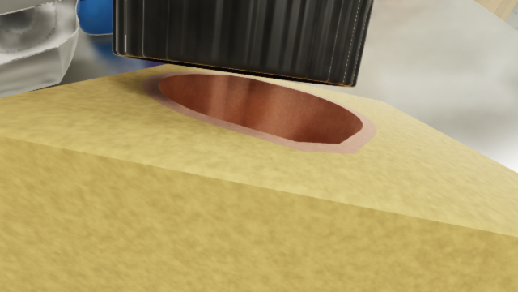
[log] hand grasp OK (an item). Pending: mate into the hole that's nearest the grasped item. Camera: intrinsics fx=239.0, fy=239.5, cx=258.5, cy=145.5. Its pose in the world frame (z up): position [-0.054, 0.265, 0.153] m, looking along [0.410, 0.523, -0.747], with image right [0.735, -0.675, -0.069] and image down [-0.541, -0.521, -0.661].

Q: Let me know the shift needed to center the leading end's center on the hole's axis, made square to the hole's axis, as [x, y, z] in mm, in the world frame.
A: [10.5, -1.3, -5.3]
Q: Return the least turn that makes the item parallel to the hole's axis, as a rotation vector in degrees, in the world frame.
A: [8, -3, -3]
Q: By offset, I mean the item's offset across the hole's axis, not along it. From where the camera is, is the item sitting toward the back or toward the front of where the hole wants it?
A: front
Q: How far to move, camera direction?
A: 8 mm away from the camera.
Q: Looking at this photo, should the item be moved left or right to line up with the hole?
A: It should be moved right.
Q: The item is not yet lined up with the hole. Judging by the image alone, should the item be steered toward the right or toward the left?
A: Toward the right
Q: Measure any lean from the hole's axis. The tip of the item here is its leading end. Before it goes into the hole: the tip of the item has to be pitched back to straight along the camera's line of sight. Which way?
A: Away from the lens
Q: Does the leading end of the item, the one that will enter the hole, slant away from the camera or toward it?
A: toward
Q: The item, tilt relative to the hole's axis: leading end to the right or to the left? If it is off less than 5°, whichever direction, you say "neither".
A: neither
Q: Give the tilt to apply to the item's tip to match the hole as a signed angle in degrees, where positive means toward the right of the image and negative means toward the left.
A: -4°
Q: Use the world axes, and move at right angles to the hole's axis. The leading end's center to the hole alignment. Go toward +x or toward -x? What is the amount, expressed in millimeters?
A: 10 mm +x
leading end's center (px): x=240, y=73
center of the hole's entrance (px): x=264, y=97
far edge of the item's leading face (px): x=245, y=75
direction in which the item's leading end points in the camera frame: [-0.13, 0.96, 0.27]
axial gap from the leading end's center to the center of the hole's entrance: 8 mm
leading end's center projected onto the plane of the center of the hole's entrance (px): x=237, y=96
